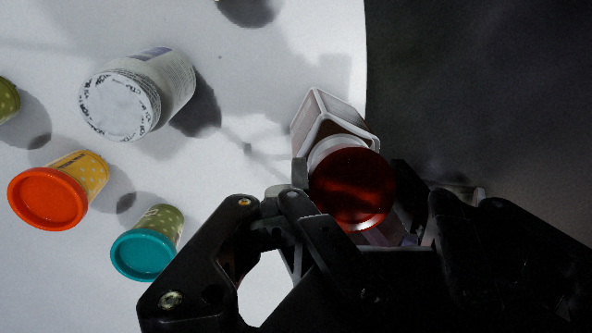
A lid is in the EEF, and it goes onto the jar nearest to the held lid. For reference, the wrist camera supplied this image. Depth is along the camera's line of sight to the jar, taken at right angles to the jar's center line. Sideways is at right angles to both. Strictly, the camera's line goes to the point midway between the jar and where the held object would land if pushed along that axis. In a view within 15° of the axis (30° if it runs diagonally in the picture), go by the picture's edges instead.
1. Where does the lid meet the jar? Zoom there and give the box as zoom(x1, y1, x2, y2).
zoom(290, 120, 410, 240)
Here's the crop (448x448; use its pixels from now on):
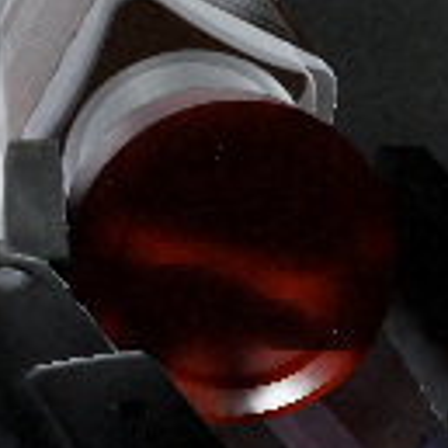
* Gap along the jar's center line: 6.1 mm
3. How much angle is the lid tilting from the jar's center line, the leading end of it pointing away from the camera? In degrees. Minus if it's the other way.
14
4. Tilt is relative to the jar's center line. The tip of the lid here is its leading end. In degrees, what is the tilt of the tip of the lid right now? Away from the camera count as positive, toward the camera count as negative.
+14°
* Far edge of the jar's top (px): [241, 314]
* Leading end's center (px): [214, 243]
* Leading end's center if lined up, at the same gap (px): [209, 230]
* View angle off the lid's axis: 18°
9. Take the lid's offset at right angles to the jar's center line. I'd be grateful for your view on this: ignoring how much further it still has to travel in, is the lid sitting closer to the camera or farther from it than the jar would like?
farther
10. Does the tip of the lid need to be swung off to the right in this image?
Yes.
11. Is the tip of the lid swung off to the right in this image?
No.
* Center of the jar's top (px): [201, 210]
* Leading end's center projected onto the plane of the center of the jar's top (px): [206, 222]
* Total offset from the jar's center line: 2.2 mm
